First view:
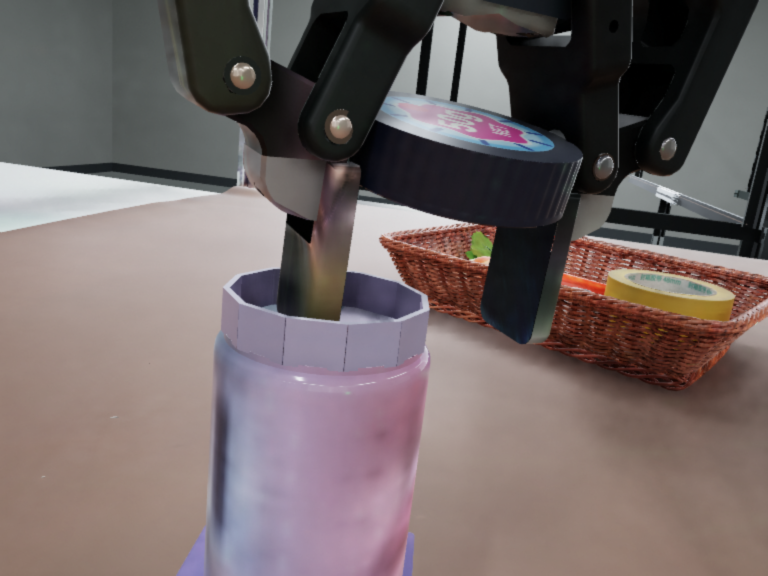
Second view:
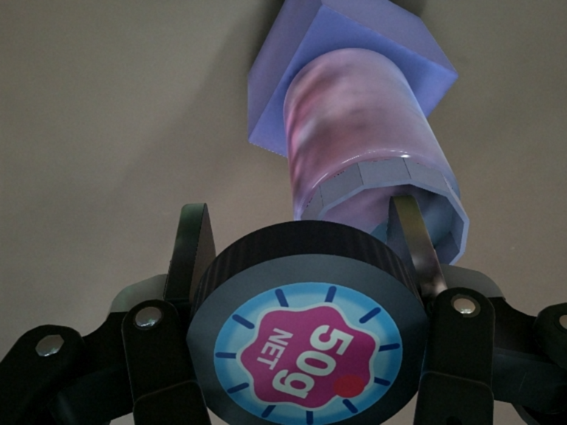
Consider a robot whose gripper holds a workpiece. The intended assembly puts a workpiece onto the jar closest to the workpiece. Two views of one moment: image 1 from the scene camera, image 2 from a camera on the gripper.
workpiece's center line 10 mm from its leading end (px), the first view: (459, 138)
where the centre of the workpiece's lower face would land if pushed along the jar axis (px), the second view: (297, 240)

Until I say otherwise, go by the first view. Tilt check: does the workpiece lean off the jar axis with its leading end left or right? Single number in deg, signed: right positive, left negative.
-7

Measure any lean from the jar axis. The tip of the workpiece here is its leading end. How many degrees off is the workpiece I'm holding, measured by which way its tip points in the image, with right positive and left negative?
-7°
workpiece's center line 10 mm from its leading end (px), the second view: (308, 347)
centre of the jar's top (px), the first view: (329, 291)
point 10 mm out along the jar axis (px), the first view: (333, 247)
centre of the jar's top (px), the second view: (385, 246)

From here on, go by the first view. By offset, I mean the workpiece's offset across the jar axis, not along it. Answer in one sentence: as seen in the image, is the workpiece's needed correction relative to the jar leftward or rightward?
Its needed correction is leftward.

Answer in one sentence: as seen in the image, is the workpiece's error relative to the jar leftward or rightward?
Its error is rightward.
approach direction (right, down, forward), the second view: [-0.05, -0.64, 0.76]
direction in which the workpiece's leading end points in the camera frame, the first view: [-0.21, 0.88, 0.43]
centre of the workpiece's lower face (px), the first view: (447, 182)
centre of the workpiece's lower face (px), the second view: (305, 318)

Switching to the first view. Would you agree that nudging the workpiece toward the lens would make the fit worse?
No

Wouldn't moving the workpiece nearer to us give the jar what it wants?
Yes

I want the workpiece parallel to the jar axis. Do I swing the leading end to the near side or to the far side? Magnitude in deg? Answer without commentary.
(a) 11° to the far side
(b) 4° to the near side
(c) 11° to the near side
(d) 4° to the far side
c
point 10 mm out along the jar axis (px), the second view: (392, 273)
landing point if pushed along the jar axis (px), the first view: (433, 294)

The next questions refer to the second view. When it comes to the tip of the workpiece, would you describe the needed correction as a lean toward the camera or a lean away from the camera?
Toward

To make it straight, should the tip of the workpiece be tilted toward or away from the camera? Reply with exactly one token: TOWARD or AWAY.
TOWARD
